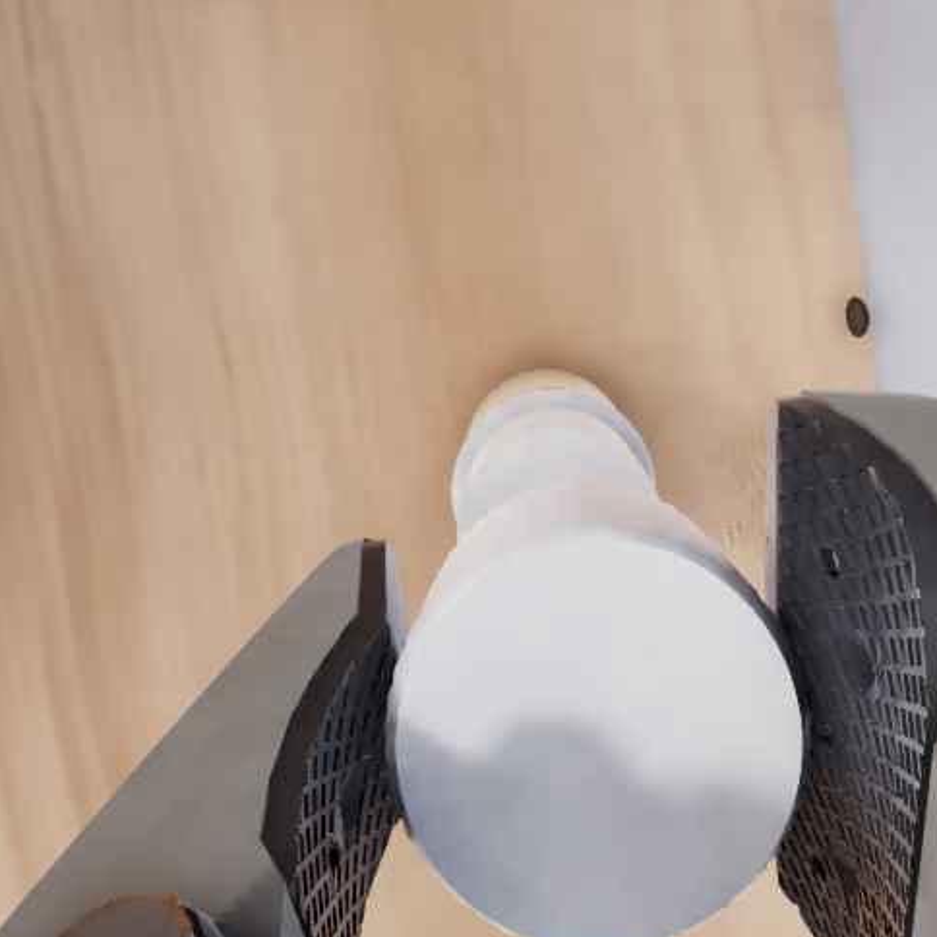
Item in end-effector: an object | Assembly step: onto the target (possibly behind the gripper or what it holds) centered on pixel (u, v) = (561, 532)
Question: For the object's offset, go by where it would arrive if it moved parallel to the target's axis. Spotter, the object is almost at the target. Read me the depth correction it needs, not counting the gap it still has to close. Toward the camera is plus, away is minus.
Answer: +2.9 mm

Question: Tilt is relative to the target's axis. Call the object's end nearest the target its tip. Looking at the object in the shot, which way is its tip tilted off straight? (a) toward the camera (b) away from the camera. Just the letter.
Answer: b

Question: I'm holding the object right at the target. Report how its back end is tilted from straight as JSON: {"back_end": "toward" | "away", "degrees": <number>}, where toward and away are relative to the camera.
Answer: {"back_end": "toward", "degrees": 4.4}

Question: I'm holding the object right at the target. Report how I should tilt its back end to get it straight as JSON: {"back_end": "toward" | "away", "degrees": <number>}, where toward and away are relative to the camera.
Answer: {"back_end": "away", "degrees": 4.4}
